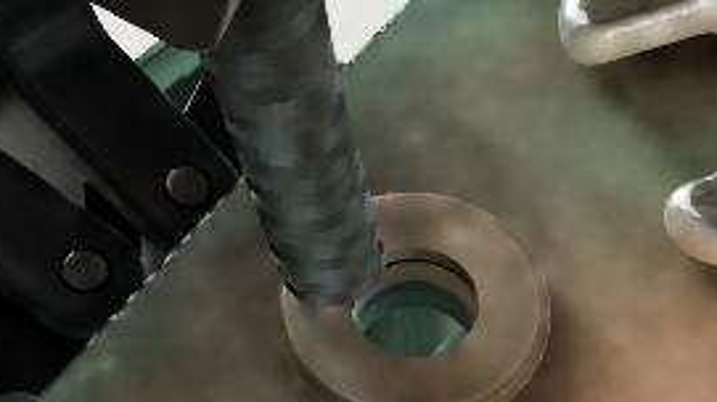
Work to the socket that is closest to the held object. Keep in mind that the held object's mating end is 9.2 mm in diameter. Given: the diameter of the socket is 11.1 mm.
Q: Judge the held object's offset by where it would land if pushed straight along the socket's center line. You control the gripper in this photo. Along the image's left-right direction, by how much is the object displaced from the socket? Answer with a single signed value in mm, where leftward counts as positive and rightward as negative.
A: +7 mm

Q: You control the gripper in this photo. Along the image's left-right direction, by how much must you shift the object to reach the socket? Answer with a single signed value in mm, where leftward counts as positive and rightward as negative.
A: -7 mm

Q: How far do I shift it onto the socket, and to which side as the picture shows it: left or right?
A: 7 mm to the right

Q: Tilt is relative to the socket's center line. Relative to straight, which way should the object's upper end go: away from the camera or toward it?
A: Its upper end should go toward the camera.

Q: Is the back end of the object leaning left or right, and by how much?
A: Left, 8°

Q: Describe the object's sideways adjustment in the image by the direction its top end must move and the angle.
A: Right, 8°

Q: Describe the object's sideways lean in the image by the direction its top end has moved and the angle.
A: Left, 8°

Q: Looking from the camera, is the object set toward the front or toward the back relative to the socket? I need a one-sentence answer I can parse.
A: It is set toward the back.

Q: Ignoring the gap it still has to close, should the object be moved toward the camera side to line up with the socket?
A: Yes

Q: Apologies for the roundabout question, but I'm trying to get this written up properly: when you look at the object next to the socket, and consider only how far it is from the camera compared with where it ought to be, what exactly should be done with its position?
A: Move it closer to the camera
